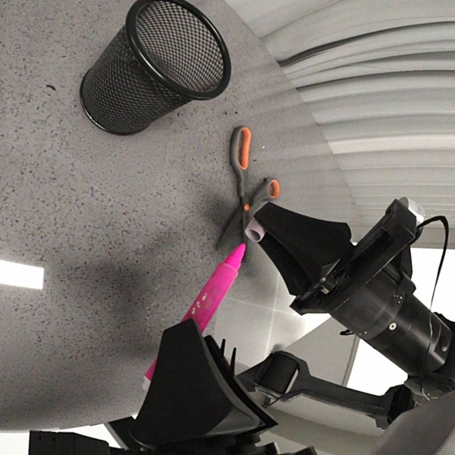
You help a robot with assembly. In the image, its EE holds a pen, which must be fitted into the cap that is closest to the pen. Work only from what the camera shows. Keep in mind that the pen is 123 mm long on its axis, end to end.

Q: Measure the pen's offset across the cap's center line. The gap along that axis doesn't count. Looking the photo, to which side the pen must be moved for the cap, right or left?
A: Right
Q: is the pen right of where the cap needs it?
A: no
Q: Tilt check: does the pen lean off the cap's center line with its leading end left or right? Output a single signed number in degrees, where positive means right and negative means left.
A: -2
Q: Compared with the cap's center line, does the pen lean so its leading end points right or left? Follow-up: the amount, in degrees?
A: Left, 2 degrees
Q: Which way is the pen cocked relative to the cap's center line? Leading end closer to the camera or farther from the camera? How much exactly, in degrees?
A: Farther, 2 degrees
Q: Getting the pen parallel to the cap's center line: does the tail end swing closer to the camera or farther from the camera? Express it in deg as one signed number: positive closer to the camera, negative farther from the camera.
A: -2
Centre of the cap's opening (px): [253, 235]
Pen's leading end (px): [243, 244]
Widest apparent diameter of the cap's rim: 16 px
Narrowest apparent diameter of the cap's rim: 9 px
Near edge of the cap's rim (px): [255, 231]
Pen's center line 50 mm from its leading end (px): [210, 297]
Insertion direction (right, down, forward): [0.51, -0.67, 0.54]
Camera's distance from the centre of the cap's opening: 17.7 cm
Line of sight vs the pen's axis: 57 degrees
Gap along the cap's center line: 1.07 cm
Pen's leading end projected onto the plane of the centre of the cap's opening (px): [250, 234]
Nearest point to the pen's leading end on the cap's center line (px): [246, 244]
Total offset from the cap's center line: 0.29 cm
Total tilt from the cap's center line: 3 degrees
